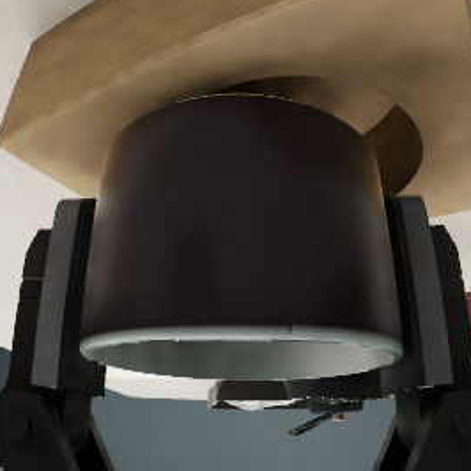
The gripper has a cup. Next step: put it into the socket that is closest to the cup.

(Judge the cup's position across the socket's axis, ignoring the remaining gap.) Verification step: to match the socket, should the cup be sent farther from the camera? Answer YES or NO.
YES
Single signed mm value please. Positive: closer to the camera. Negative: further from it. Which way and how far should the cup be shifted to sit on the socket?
-3.2
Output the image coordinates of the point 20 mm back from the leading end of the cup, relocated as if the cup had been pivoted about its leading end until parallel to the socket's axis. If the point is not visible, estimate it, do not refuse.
[239, 261]
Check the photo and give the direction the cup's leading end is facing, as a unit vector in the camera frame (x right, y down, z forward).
[0.00, -0.93, 0.37]
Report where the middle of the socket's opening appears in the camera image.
[290, 169]
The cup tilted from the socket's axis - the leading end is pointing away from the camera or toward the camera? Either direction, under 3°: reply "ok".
ok
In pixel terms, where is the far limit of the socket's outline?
[286, 226]
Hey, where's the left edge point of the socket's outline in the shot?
[158, 172]
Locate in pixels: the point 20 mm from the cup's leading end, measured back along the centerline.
[239, 262]
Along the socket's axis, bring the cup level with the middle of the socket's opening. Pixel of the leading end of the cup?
[240, 162]
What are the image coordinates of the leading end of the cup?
[240, 173]
